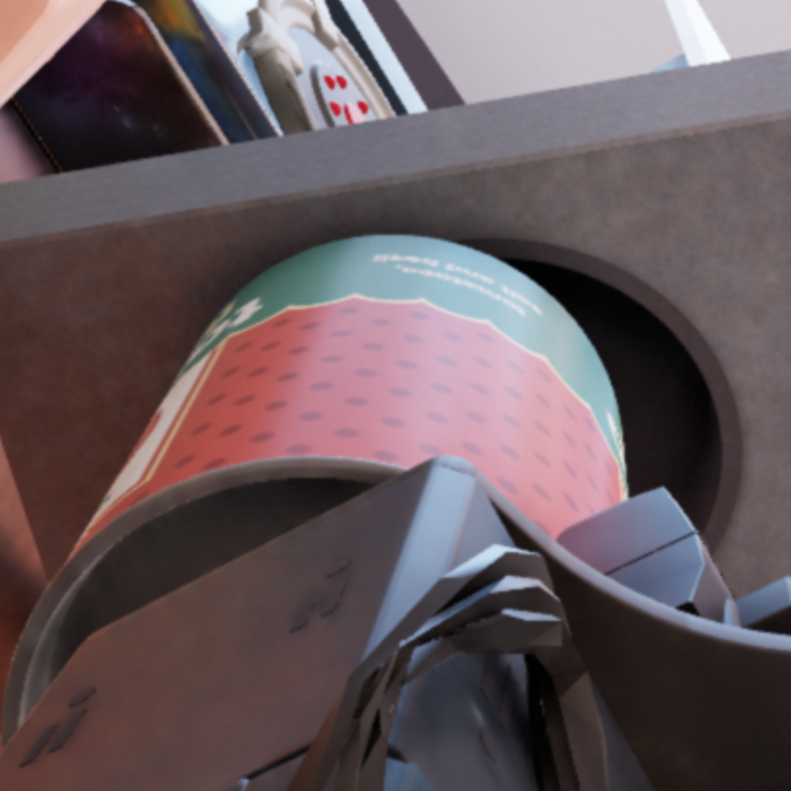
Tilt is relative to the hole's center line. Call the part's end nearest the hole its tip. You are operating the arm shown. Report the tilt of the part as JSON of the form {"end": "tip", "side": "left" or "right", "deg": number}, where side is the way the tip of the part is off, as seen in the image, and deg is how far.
{"end": "tip", "side": "right", "deg": 2}
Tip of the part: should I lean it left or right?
Left.
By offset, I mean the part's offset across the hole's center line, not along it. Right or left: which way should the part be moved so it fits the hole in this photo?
right
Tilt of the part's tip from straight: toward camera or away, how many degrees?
Away, 8°
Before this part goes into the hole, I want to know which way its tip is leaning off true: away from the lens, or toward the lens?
Away from the lens
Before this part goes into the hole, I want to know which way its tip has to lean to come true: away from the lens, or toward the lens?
Toward the lens
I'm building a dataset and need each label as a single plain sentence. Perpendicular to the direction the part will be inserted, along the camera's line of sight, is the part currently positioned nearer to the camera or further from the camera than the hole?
It is positioned nearer to the camera.
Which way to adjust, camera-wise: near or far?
Far.
